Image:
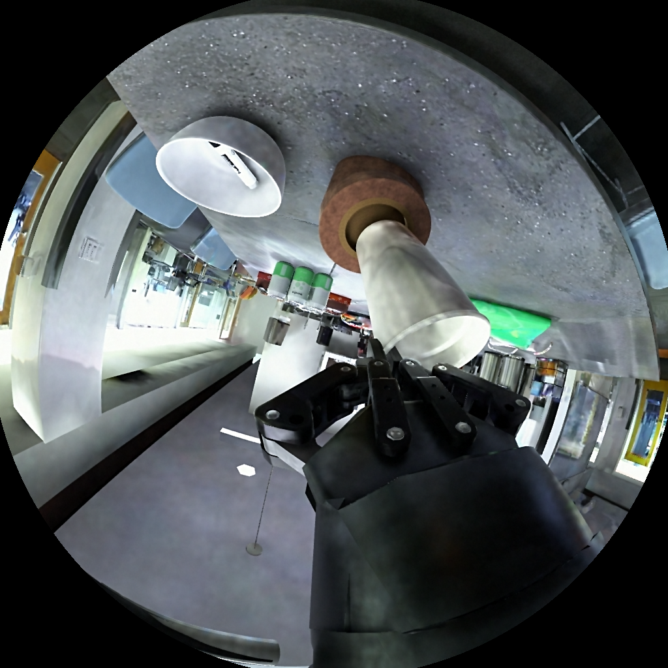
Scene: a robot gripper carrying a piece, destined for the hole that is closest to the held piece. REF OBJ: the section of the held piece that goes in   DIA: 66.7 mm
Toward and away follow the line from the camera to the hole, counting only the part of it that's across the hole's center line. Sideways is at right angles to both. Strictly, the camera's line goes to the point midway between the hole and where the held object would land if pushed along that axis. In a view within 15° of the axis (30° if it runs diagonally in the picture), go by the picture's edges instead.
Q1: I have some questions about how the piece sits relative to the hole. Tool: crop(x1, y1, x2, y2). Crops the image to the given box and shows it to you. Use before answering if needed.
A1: crop(270, 160, 540, 430)
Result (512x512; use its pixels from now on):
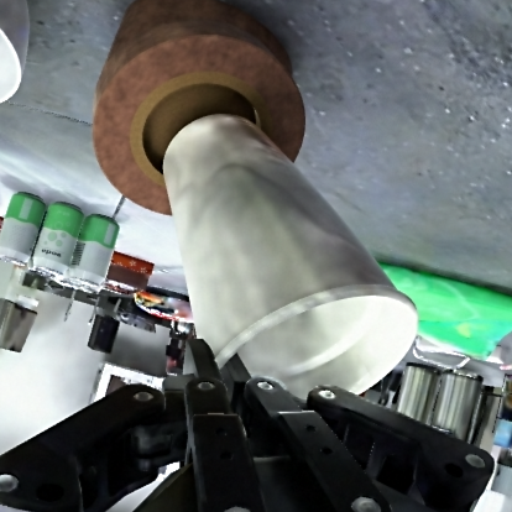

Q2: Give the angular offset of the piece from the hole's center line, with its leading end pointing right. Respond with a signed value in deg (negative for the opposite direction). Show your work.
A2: Leading end at (216,160)
50 mm back along its center line: (243,211)
If it were straight, that would be at (234,214)
The difference has a component of 8.9 px right
At about 1.92 px/mm, that's 8.9 / 1.92 = 4.6 mm
Its rear end leans asin(4.6 / 50) = 5° that way, so its leading end points left
Final answer: -5

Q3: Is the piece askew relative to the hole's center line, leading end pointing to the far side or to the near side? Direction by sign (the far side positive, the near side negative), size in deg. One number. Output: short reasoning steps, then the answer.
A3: Leading end at (216,160)
50 mm back along its center line: (243,211)
If it were straight, that would be at (234,214)
The difference has a component of 0.3 px to the near side
At about 1.43 px/mm, that's 0.3 / 1.43 = 0.2 mm
Its rear end leans asin(0.2 / 50) = 0° that way
Final answer: 0

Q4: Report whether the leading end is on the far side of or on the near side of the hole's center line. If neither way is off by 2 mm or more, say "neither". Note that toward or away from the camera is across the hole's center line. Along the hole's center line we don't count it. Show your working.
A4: Leading end at (216,160), hole at (202,137)
Gap along the axis ≈ 3.4 mm
Pushed straight in, it lands at (215,157)
Its miss has a component of 23.4 px to the far side
Scale that way ≈ 1.4 px/mm
Offset = 23.4 / 1.4 = 16.7 mm
Final answer: Far side
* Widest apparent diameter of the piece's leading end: 107 px
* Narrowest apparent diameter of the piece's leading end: 87 px
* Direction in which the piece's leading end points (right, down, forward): [-0.13, -0.79, 0.61]
